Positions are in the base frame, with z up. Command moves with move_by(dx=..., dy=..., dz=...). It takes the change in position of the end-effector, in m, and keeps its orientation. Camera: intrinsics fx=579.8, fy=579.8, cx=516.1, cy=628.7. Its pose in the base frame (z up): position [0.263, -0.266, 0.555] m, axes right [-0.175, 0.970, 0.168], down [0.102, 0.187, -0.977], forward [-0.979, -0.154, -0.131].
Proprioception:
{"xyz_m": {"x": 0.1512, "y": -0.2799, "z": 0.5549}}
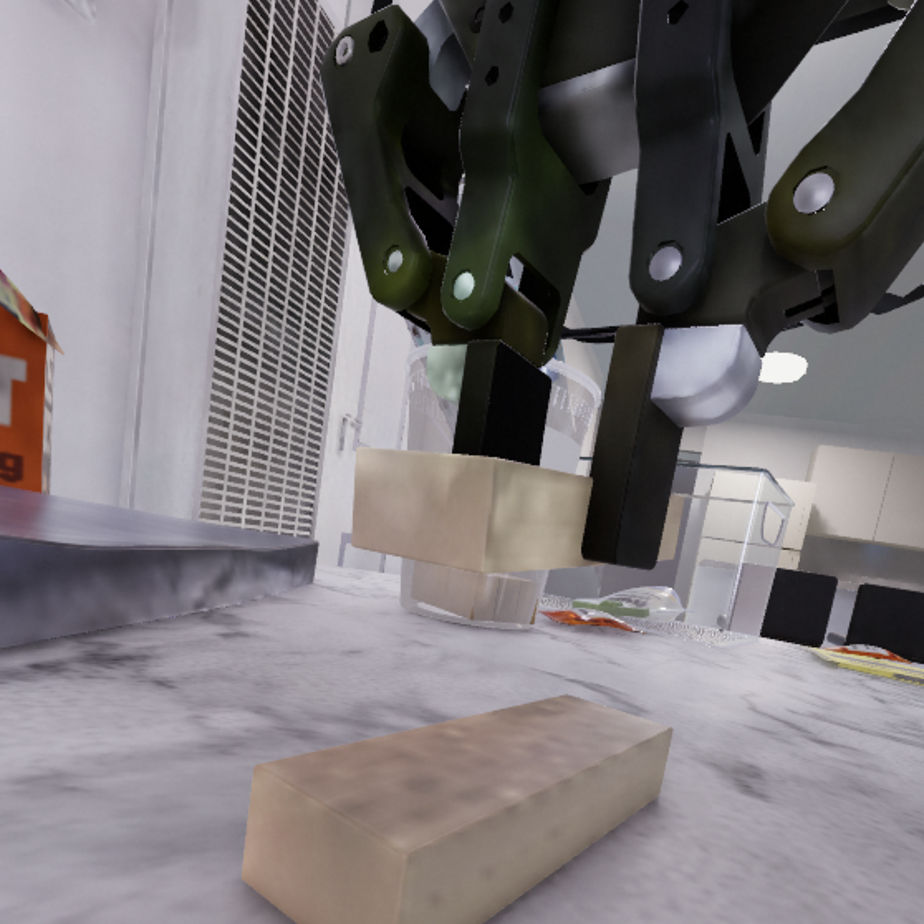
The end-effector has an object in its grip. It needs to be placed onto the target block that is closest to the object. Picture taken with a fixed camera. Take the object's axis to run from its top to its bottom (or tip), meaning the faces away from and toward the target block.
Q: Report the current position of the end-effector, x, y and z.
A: {"x": 0.1512, "y": -0.2799, "z": 0.5549}
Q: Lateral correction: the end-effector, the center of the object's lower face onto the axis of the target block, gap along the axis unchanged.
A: move_by(dx=0.0240, dy=0.0038, dz=0.0000)
